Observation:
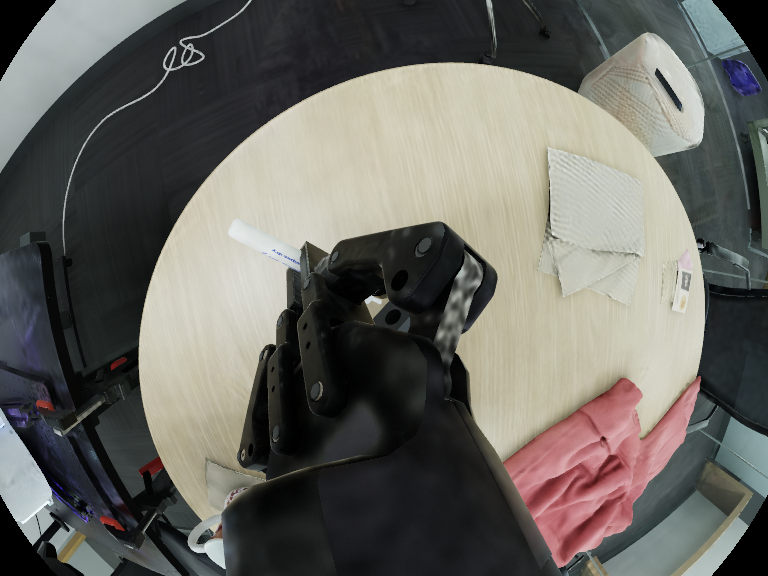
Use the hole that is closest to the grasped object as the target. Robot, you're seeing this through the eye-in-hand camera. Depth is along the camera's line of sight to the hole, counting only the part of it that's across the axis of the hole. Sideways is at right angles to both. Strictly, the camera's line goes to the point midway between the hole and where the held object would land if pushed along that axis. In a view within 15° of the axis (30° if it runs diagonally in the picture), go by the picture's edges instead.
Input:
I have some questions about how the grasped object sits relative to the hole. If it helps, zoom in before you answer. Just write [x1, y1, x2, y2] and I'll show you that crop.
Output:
[330, 250, 430, 350]
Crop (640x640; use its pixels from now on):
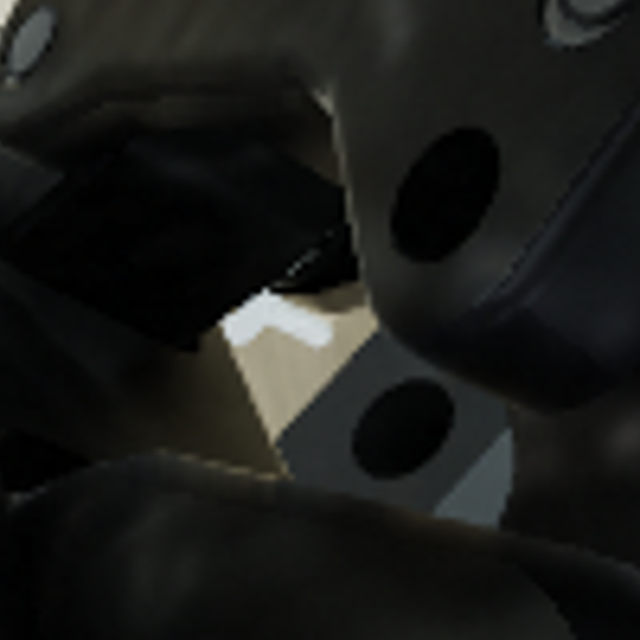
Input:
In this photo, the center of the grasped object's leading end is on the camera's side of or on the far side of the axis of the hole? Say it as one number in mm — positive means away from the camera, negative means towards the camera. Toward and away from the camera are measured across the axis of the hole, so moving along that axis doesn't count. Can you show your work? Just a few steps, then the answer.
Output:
Leading end at [327, 337], hole at [402, 428]
Gap along the axis ≈ 20.2 mm
Pushed straight in, it lands at [424, 440]
Its miss has a component of 24.2 px towards the camera
Scale that way ≈ 6.58 px/mm
Offset = 24.2 / 6.58 = 3.7 mm
Answer: -3.7
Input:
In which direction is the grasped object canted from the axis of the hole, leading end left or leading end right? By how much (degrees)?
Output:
right, 16 degrees
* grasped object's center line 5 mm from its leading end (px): [290, 319]
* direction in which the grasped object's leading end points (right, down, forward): [0.72, 0.39, 0.58]
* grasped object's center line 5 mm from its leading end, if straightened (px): [301, 310]
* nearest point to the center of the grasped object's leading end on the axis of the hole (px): [305, 325]
